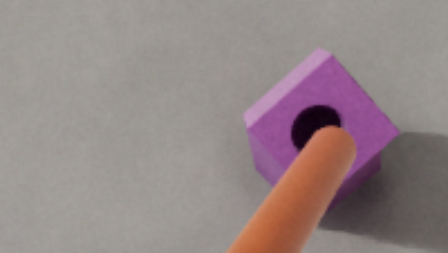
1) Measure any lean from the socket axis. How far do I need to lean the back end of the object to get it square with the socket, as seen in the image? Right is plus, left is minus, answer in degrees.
12.8°
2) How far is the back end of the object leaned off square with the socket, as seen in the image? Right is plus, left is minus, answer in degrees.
-12.8°
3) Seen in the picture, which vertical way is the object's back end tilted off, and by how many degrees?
Down, 6.6°
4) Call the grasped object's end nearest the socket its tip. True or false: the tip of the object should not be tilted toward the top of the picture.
True
